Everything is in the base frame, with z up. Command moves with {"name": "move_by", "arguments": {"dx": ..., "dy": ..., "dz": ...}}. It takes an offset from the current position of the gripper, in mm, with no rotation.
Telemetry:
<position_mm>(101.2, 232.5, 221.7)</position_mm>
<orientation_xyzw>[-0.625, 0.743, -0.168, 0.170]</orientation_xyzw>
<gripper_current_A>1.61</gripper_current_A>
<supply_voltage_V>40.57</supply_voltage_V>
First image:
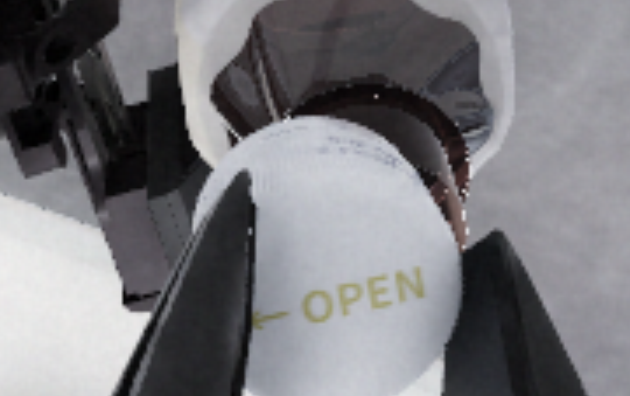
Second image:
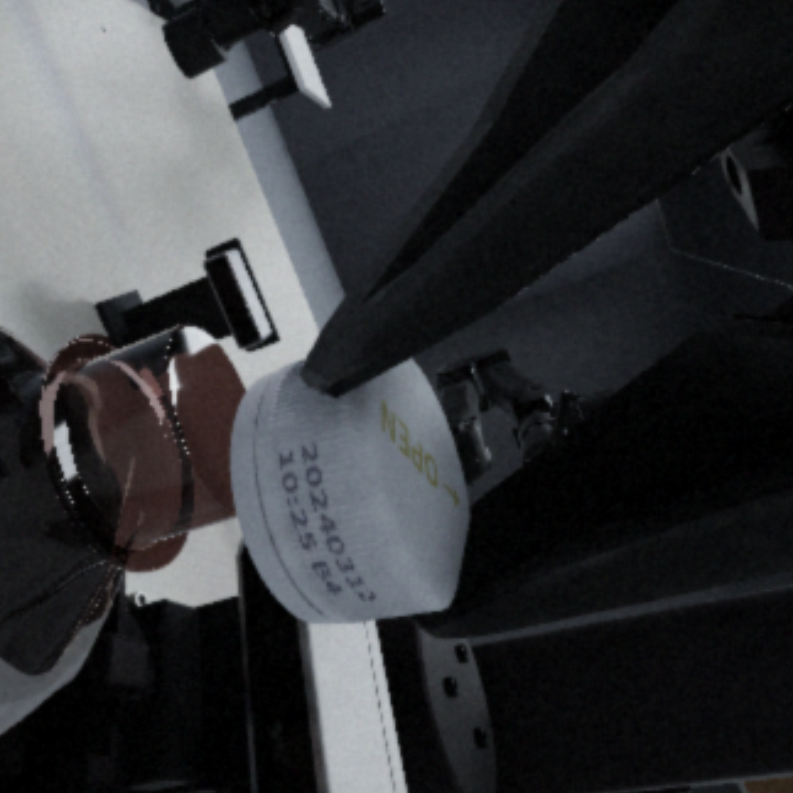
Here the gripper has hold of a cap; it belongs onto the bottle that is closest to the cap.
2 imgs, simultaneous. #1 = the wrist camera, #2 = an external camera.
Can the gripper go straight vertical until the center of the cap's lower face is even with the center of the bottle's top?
{"name": "move_by", "arguments": {"dx": 0.0, "dy": 0.0, "dz": -7.0}}
